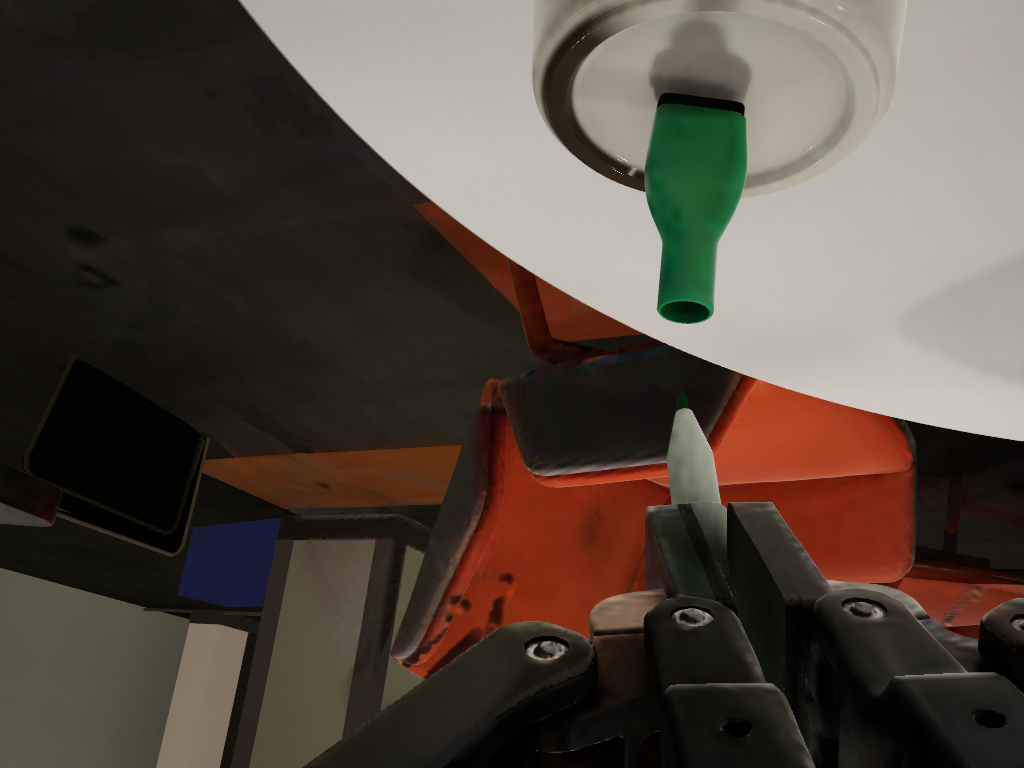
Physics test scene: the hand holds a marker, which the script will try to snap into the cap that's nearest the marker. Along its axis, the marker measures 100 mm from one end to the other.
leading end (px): (680, 388)
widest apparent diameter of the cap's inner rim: 49 px
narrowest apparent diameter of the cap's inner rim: 22 px
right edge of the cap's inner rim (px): (709, 313)
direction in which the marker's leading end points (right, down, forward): [-0.04, -0.87, 0.49]
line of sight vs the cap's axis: 63.5 deg
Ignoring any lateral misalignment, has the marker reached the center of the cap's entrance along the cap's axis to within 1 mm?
no
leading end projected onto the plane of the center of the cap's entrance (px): (685, 311)
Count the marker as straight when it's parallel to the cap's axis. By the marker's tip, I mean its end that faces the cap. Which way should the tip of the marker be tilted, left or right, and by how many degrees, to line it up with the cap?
Right, 10.3 degrees
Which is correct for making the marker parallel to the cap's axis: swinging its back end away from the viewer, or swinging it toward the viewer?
away
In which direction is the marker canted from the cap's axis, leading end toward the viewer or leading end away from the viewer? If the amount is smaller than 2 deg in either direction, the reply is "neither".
away
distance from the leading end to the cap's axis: 0.5 mm
